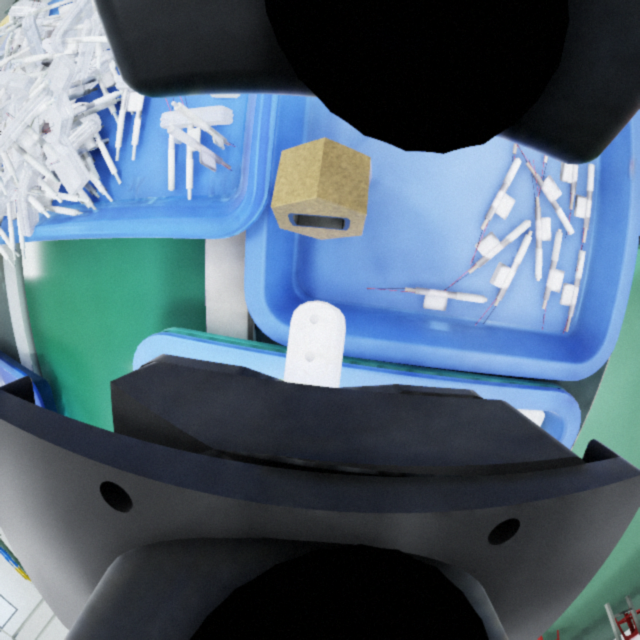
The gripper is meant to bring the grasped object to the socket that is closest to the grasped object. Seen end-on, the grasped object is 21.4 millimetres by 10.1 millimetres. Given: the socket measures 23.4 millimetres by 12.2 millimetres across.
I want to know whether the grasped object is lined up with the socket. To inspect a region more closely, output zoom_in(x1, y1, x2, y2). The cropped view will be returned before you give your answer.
zoom_in(180, 190, 470, 480)
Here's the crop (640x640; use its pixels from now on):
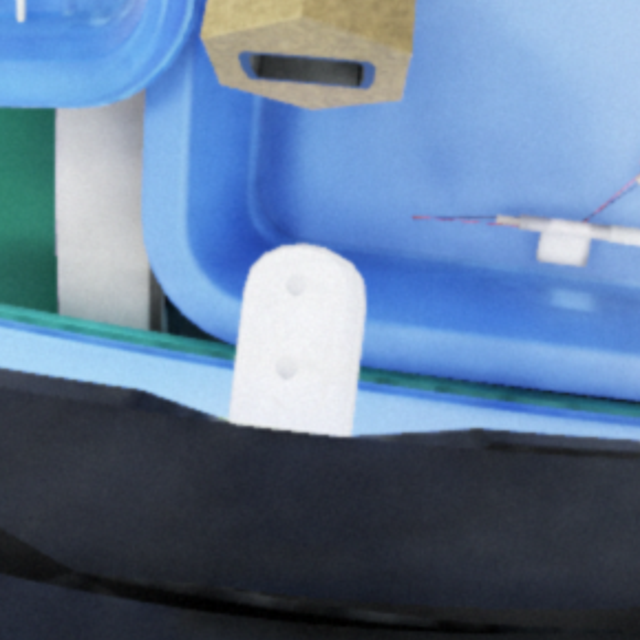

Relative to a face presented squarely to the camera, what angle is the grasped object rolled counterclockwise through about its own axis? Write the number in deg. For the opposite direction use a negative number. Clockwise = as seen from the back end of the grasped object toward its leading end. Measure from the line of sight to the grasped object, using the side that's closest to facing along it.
+22

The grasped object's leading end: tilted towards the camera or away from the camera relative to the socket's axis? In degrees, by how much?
0°

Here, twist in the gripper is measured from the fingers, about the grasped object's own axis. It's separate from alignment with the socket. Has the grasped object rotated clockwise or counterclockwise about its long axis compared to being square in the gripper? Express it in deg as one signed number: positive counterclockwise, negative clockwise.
+23

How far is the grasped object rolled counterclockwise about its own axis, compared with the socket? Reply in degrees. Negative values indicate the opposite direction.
+18

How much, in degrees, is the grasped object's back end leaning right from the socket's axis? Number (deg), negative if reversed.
0

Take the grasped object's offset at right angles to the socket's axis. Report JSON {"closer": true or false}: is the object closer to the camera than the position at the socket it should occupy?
{"closer": true}

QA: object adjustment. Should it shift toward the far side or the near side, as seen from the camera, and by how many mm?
Far side, 8.9 mm
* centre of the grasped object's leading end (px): [311, 247]
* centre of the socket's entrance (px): [307, 70]
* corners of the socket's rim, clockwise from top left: [247, 53], [365, 63], [363, 87], [254, 77]
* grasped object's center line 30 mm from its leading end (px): [292, 413]
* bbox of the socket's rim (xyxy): [247, 53, 365, 87]
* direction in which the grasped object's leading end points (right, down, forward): [0.11, -0.99, 0.10]
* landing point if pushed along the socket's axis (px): [333, 55]
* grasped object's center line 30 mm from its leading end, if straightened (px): [292, 413]
